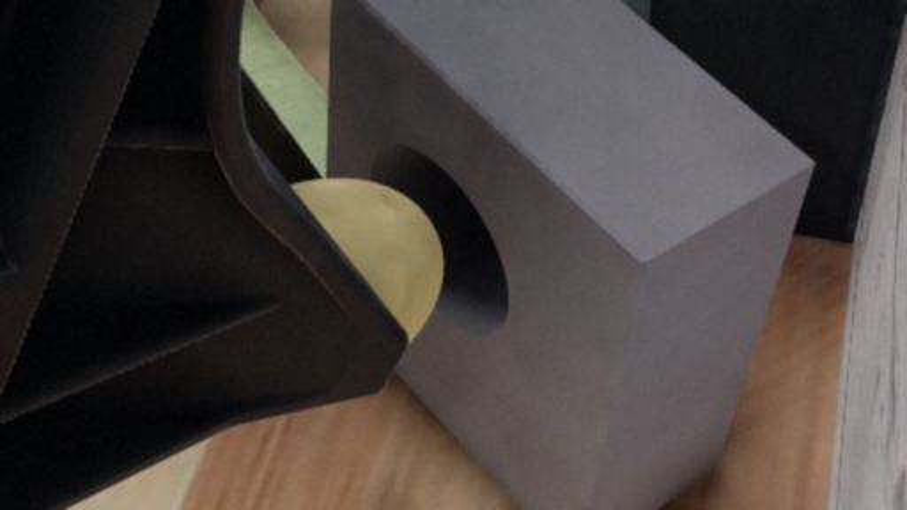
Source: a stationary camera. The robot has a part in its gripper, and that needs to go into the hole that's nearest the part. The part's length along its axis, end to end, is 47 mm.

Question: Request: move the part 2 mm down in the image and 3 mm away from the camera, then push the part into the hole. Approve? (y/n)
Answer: No. Tilt the part's rear end 3 degrees away from the camera, pivoting on its leading end. Then make that move, and push it straight in.
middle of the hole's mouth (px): [437, 240]
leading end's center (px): [425, 229]
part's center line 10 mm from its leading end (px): [375, 254]
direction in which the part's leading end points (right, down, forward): [0.77, -0.40, 0.49]
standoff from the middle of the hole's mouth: 2 mm
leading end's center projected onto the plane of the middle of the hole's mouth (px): [437, 223]
